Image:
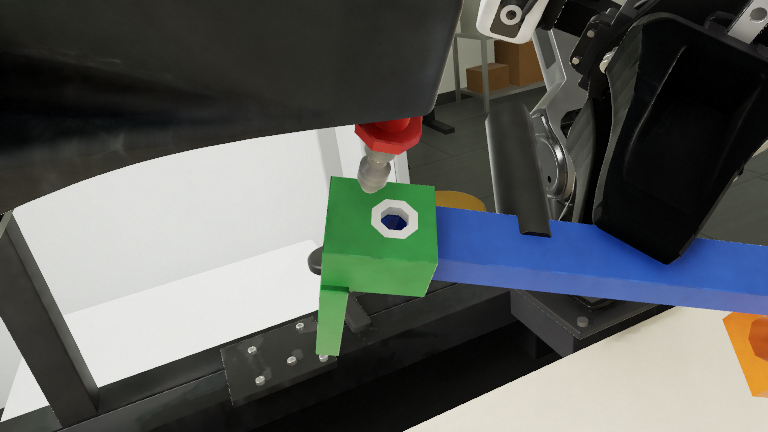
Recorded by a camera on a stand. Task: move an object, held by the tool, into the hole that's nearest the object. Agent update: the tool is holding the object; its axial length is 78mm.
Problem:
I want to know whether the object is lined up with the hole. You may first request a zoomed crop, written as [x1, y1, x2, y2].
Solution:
[270, 110, 500, 340]
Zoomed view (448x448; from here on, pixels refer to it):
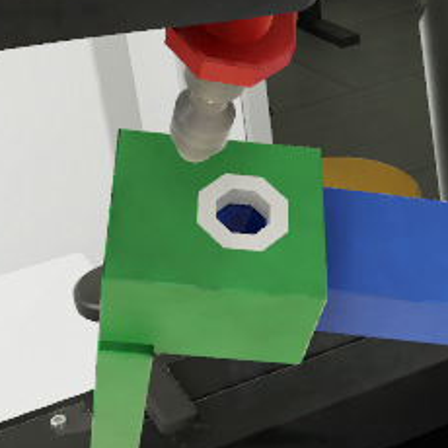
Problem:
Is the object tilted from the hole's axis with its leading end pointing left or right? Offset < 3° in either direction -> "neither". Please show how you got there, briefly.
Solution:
Leading end at [193, 150]
10 mm back along its center line: [210, 93]
If it were straight, that would be at [203, 84]
The difference has a component of 8.2 px right
At about 10.52 px/mm, that's 8.2 / 10.52 = 0.8 mm
Its back end leans asin(0.8 / 10) = 5° that way, so its leading end points left
So: Left
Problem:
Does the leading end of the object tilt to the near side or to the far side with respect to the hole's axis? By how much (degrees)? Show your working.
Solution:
Leading end at [193, 150]
10 mm back along its center line: [210, 93]
If it were straight, that would be at [203, 84]
The difference has a component of 6.3 px to the near side
At about 7.76 px/mm, that's 6.3 / 7.76 = 0.8 mm
Its back end leans asin(0.8 / 10) = 5° that way, so its leading end points to the far side
So: Far side, 5°
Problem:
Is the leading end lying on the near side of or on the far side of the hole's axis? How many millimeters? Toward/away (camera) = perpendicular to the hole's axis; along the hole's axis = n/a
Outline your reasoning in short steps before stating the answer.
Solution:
Leading end at [193, 150], hole at [243, 211]
Gap along the axis ≈ 17.2 mm
Pushed straight in, it lands at [178, 242]
Its miss has a component of 43.3 px to the near side
Scale that way ≈ 6.88 px/mm
Offset = 43.3 / 6.88 = 6.3 mm
So: Near side, 6.3 mm
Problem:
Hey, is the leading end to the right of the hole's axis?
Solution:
No
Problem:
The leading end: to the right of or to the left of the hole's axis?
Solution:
Left
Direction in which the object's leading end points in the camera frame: [-0.19, 0.50, 0.85]
